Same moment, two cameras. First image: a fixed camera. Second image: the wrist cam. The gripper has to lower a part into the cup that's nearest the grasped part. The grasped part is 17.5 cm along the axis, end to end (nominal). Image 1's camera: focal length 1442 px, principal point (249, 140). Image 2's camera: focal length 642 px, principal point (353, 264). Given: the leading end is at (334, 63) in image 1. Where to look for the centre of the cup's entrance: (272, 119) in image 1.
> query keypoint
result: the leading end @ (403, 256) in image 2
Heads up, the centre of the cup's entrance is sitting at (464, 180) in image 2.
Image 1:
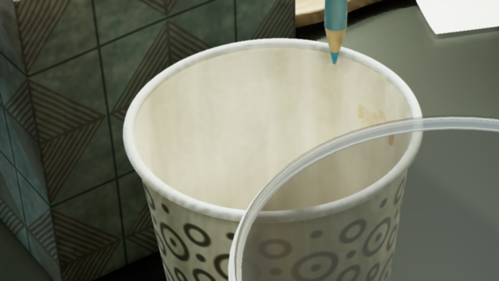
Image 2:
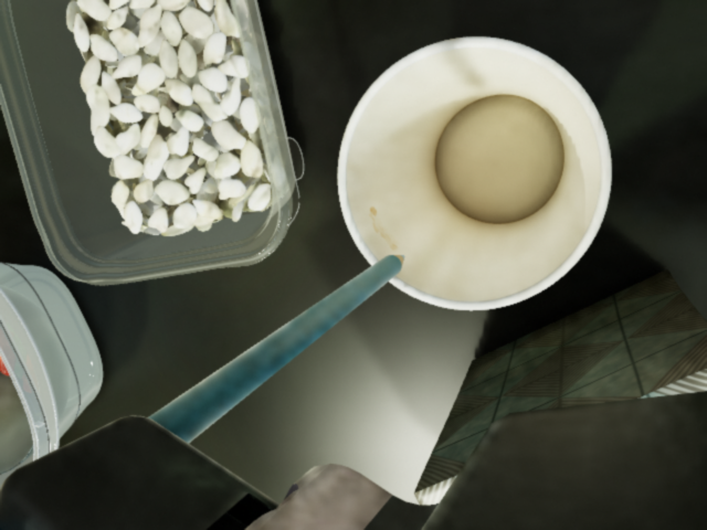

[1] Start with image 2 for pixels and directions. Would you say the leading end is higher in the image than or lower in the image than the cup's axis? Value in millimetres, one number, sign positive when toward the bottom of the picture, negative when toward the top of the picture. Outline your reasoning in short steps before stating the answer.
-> Leading end at (403, 256), cup at (464, 180)
Gap along the axis ≈ 0.8 mm
Pushed straight in, it lands at (403, 256)
Its miss has a component of 78.7 px toward the bottom of the picture
Scale that way ≈ 2.94 px/mm
Offset = 78.7 / 2.94 = 26.8 mm
So: 26.8

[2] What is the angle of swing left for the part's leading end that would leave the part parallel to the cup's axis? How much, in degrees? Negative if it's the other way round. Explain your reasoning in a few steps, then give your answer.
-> Leading end at (403, 256)
50 mm back along its center line: (354, 292)
If it were straight, that would be at (358, 292)
The difference has a component of 4.4 px left
At about 3.49 px/mm, that's 4.4 / 3.49 = 1.3 mm
Its rear end leans asin(1.3 / 50) = 1° that way, so its leading end points right
So: 1

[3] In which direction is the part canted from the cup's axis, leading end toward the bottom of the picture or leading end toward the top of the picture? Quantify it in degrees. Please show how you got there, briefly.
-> Leading end at (403, 256)
50 mm back along its center line: (354, 292)
If it were straight, that would be at (358, 292)
The difference has a component of 1.0 px toward the bottom of the picture
At about 3.53 px/mm, that's 1.0 / 3.53 = 0.3 mm
Its rear end leans asin(0.3 / 50) = 0° that way
So: 0°
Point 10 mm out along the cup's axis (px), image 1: (271, 92)
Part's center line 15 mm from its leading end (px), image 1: (335, 23)
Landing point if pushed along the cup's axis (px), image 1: (334, 66)

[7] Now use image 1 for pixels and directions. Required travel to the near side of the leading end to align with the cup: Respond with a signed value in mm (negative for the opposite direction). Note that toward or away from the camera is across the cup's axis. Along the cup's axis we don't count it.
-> 27.5

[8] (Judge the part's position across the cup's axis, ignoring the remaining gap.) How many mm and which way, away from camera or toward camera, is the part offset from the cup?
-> 27.5 mm away from the camera.
